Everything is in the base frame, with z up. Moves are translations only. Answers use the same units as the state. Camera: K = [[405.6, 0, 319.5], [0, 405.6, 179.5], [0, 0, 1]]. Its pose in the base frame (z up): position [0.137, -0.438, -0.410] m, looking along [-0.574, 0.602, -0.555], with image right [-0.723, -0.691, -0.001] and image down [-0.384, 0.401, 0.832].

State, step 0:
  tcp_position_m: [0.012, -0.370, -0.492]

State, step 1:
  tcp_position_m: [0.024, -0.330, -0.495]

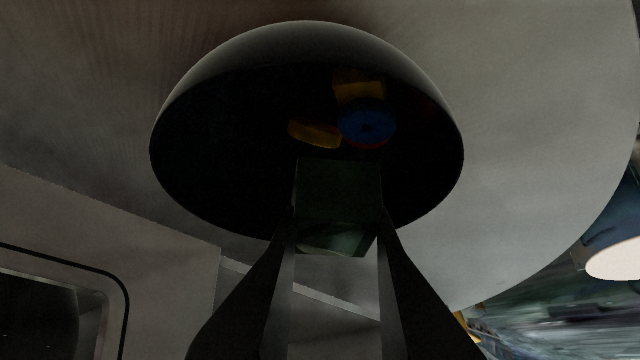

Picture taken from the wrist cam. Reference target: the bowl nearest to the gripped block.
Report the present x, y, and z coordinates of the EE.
[0.024, -0.330, -0.495]
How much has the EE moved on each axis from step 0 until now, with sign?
[0.012, 0.040, -0.003]
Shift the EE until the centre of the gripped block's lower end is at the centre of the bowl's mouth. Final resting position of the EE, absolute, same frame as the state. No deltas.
[0.013, -0.299, -0.516]
